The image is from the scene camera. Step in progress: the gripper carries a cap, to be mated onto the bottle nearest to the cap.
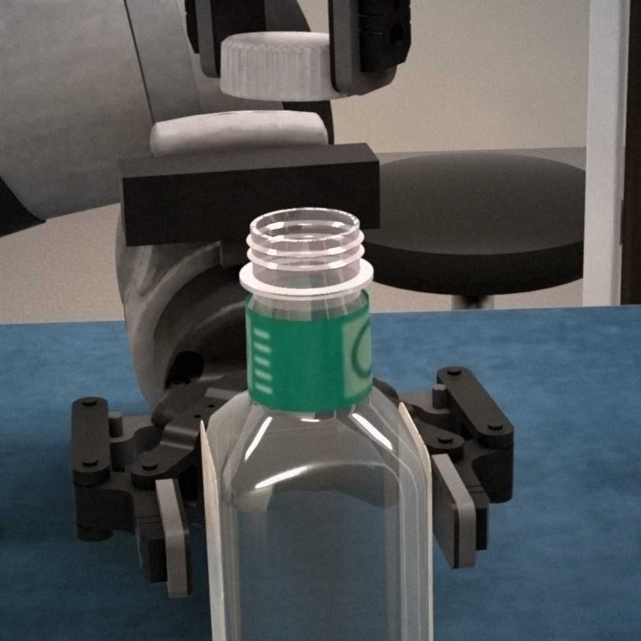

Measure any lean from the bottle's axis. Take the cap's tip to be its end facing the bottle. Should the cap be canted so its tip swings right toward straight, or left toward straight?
Right
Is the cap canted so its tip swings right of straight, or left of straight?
Left
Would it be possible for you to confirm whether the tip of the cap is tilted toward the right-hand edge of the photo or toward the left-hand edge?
It is tilted toward the left-hand edge.
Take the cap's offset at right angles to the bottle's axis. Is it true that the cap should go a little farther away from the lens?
Yes
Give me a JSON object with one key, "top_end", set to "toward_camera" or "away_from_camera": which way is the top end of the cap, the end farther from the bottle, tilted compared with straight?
{"top_end": "away_from_camera"}
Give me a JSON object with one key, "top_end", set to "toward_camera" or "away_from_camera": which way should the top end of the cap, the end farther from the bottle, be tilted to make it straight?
{"top_end": "toward_camera"}
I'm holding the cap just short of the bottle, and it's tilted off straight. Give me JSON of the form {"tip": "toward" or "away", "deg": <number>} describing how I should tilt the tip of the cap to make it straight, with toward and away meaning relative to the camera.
{"tip": "away", "deg": 6}
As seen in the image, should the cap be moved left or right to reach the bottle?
Right
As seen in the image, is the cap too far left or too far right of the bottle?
Too far left
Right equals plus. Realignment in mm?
2.9 mm
